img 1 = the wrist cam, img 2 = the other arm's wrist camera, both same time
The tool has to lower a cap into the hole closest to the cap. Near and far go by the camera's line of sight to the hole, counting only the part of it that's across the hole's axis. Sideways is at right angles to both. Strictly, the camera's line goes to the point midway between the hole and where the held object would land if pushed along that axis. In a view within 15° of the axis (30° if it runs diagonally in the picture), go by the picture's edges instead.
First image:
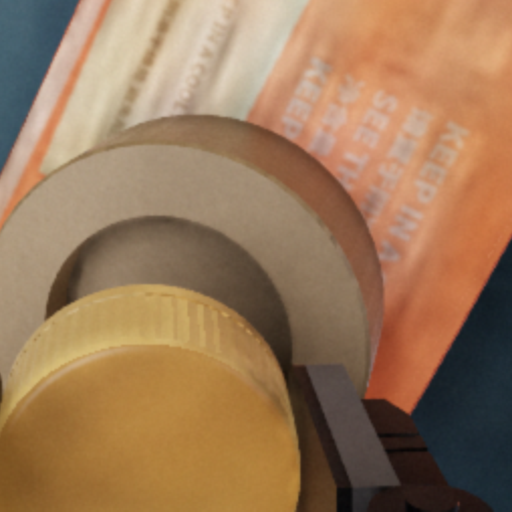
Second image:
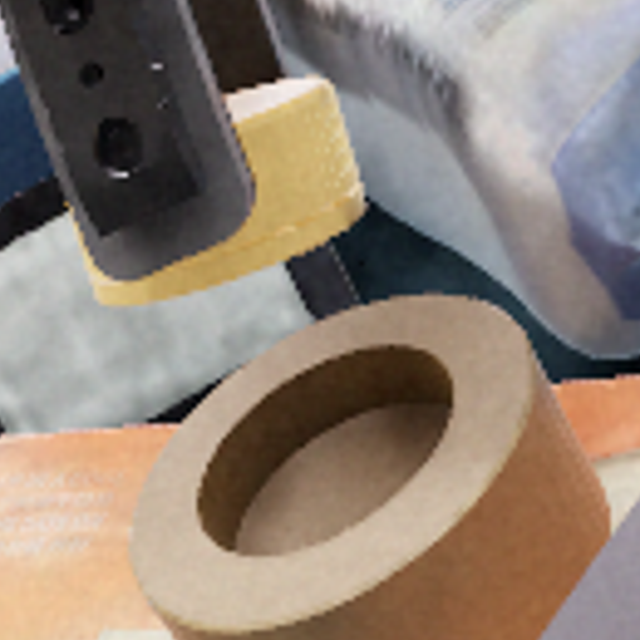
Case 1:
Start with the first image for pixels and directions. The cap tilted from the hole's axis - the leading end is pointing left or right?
left
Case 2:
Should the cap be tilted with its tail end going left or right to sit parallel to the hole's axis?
left
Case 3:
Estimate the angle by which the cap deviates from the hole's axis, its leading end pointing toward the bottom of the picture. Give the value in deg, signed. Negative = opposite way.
-6
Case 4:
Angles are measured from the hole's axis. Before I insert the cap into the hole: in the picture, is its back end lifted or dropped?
Dropped
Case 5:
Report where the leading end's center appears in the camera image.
[146, 414]
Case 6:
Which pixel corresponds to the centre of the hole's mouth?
[165, 340]
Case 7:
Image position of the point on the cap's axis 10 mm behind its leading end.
[145, 454]
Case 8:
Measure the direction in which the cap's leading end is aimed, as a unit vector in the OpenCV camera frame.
[-0.02, -0.29, 0.96]
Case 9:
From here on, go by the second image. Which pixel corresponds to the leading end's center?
[231, 251]
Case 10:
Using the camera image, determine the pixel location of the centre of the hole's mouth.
[322, 445]
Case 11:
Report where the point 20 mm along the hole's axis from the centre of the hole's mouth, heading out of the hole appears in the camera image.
[254, 323]
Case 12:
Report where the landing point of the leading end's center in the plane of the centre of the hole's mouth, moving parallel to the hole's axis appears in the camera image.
[324, 423]
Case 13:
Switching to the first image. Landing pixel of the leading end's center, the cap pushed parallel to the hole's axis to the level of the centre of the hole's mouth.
[194, 344]
